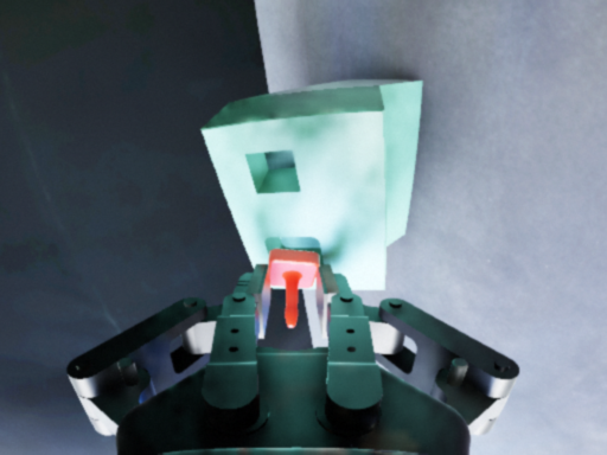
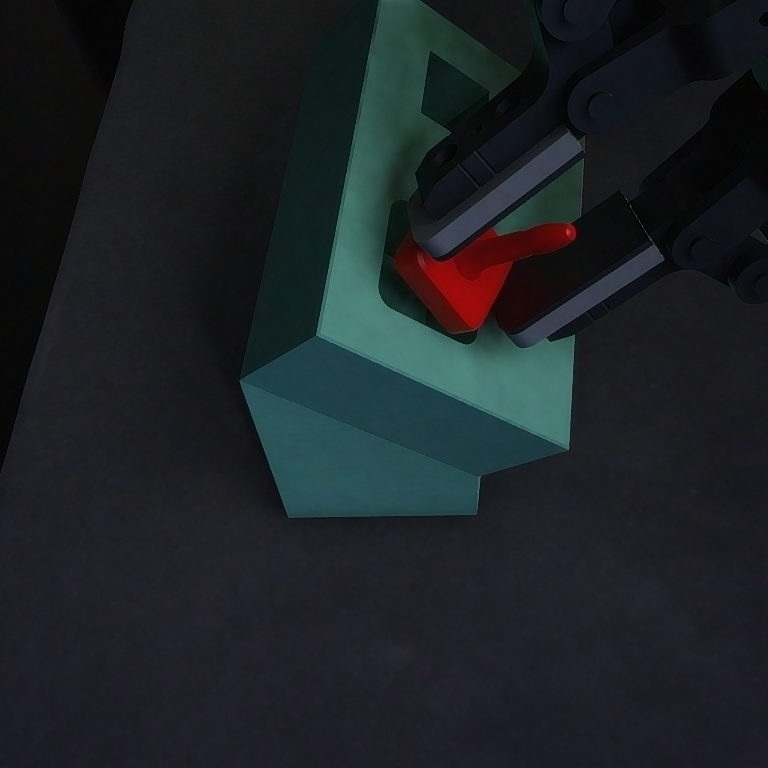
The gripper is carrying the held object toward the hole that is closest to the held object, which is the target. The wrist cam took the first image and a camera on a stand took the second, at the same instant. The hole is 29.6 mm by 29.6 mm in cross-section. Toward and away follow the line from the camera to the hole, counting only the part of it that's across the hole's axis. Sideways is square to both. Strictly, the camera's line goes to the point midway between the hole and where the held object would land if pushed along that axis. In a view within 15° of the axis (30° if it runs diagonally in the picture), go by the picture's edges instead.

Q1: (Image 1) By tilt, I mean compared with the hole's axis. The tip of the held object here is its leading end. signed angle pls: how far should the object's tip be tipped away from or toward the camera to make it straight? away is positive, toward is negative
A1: +5°
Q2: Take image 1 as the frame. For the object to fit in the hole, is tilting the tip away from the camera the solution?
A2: Yes
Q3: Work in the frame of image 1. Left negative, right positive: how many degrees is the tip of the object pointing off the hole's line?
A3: -11°
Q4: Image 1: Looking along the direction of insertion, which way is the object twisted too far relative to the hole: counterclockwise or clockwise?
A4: clockwise
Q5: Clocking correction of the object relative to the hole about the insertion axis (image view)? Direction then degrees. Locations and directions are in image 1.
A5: CCW 19 deg
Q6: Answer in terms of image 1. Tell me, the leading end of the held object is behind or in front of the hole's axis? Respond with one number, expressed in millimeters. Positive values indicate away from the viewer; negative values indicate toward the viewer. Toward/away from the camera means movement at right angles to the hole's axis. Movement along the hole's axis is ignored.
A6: 0
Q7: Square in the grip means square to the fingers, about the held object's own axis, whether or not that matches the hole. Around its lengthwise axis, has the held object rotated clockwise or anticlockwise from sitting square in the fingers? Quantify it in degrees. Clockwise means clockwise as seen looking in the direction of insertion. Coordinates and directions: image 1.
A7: clockwise, 7°
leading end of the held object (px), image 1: (292, 263)
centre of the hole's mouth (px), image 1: (295, 257)
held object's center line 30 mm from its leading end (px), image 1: (291, 314)
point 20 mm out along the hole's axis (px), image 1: (288, 286)
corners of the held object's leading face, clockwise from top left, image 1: (269, 246), (320, 251), (312, 277), (266, 274)
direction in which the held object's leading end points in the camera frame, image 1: [0.00, -0.75, 0.66]
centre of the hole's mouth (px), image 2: (434, 272)
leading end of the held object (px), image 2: (443, 264)
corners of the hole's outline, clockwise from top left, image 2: (392, 193), (486, 246), (475, 350), (375, 301)
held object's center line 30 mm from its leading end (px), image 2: (547, 238)
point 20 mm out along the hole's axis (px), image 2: (491, 238)
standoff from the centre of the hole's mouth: 4 mm
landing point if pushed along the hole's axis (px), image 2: (431, 270)
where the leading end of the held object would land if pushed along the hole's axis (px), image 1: (293, 257)
